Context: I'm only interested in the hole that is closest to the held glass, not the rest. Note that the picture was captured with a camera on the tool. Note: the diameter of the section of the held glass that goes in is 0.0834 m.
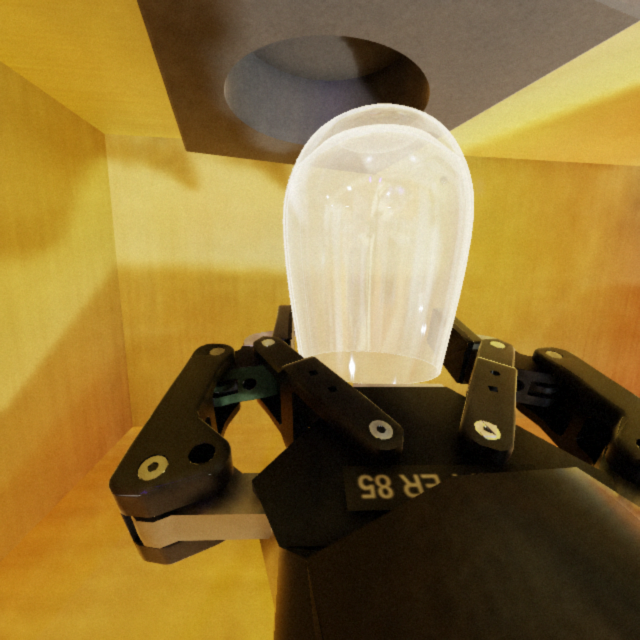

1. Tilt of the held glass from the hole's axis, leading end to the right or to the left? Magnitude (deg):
0°
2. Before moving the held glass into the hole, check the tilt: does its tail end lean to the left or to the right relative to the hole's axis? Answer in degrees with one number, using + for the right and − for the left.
0
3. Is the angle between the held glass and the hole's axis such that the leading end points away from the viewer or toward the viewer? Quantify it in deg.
away, 5°
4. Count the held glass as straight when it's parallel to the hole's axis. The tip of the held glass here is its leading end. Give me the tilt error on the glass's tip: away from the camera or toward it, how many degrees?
Away from the camera, 5°
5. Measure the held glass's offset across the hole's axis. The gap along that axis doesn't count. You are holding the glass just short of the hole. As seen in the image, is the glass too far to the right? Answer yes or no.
Yes
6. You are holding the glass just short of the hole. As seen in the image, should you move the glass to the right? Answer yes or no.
No
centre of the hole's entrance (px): (326, 108)
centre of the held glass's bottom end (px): (376, 132)
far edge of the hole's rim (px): (331, 146)
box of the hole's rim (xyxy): [224, 35, 429, 146]
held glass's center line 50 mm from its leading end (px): (372, 244)
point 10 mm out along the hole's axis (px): (325, 132)
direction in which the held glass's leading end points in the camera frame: [0.02, -1.00, -0.09]
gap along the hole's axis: 11 mm
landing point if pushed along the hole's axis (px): (377, 106)
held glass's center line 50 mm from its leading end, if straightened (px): (371, 245)
